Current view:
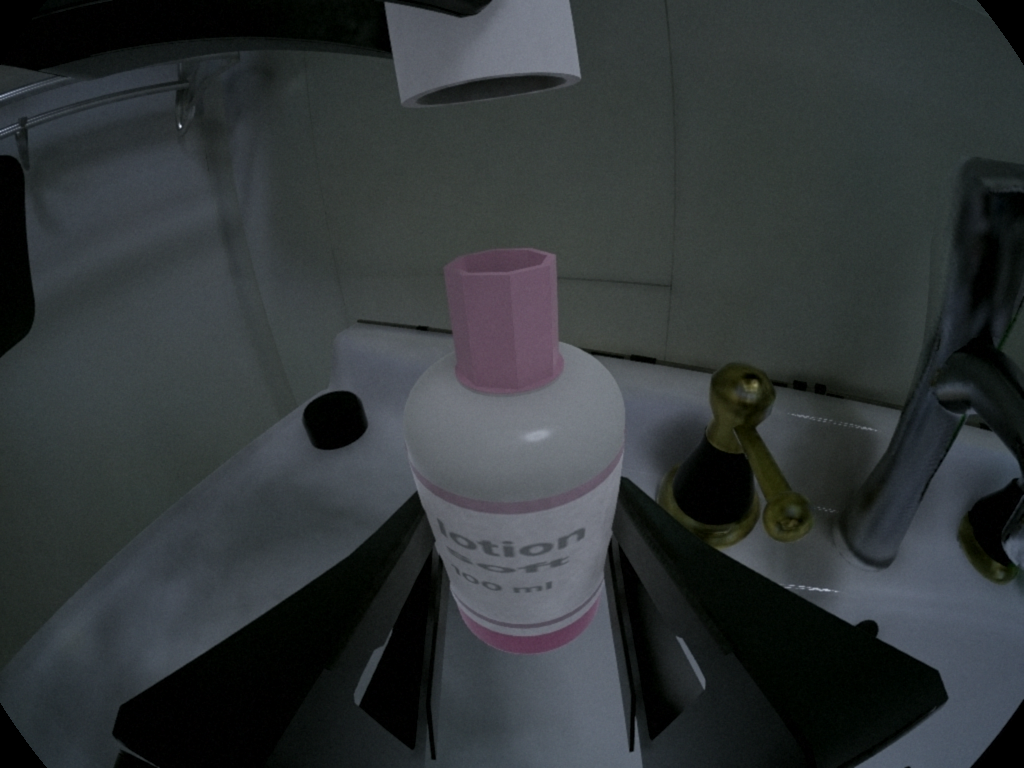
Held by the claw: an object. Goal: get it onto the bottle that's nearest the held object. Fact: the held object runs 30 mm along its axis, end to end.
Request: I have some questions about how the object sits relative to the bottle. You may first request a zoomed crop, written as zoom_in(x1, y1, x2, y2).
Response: zoom_in(210, 0, 720, 510)
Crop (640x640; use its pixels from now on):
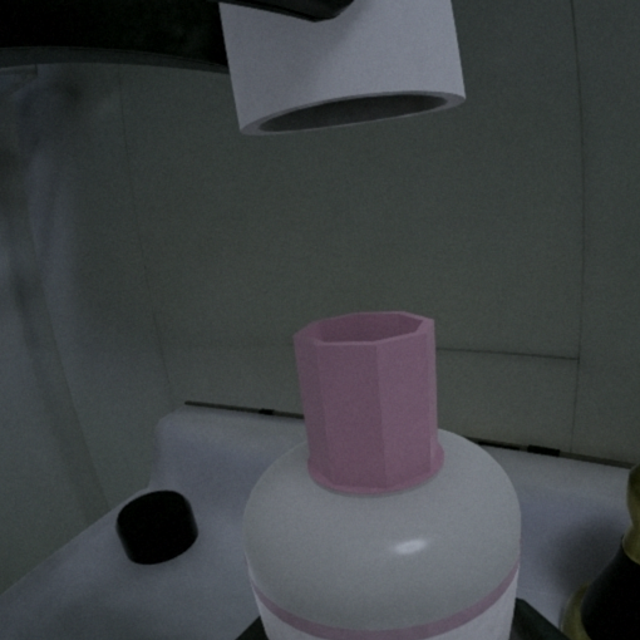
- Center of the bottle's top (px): (363, 326)
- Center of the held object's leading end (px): (352, 113)
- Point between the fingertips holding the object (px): (316, 6)
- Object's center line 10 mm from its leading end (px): (339, 29)
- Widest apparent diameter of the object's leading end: 227 px
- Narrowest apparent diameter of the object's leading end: 30 px
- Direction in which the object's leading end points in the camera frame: [0.14, 0.83, 0.54]
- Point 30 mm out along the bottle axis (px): (342, 97)
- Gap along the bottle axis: 26 mm
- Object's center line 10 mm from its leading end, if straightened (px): (345, 29)
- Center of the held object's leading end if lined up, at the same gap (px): (345, 125)
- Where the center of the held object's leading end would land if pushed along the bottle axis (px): (372, 342)

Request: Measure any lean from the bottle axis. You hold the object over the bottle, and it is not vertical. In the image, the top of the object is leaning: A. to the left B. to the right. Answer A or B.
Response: A

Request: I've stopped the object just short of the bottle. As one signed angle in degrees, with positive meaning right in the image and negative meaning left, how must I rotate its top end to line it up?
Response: 3.6°

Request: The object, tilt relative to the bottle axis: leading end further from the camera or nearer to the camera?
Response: Further

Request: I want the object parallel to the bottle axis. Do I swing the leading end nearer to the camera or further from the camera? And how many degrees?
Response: 2.0° nearer

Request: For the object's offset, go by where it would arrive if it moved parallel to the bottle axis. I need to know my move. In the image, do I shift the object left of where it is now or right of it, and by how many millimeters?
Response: Left of it, 1 mm

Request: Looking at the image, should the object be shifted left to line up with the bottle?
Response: Yes

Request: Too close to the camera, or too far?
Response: Too close.

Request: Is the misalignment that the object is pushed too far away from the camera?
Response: No
